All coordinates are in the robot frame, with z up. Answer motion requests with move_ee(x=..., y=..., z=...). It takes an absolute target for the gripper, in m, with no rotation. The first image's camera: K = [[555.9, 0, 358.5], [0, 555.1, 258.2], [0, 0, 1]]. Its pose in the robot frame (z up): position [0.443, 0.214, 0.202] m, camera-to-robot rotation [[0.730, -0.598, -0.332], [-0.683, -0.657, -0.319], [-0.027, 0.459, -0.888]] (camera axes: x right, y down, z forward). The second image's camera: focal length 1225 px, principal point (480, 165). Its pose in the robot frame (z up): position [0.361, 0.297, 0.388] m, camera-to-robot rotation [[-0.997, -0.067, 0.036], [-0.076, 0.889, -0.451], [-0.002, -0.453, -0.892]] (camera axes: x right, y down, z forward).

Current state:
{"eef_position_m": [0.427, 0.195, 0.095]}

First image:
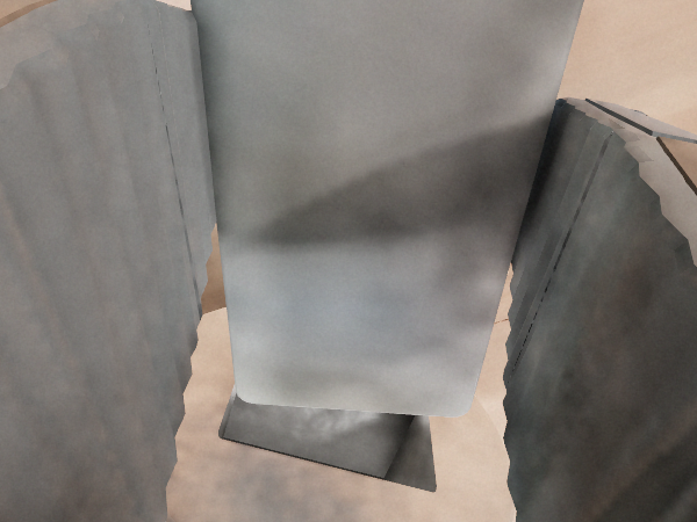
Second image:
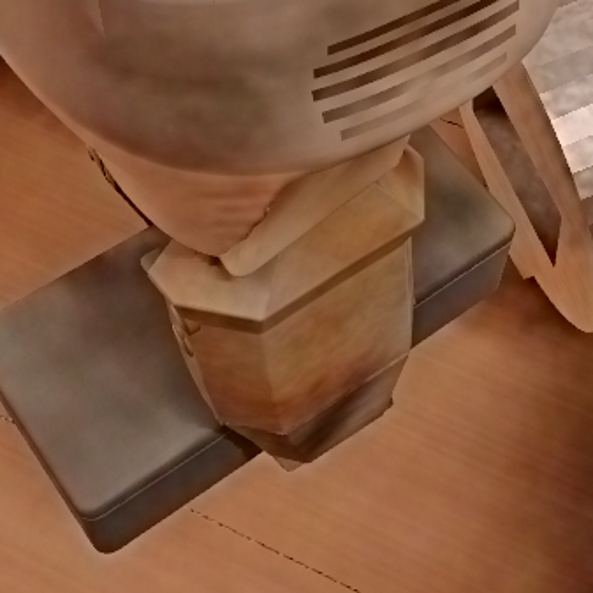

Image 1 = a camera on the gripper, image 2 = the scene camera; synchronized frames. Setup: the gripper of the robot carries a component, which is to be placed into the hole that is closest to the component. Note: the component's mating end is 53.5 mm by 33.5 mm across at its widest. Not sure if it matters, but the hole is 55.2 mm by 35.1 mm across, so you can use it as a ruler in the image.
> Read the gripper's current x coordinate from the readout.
0.427 m
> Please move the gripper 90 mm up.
move_ee(x=0.427, y=0.195, z=0.185)
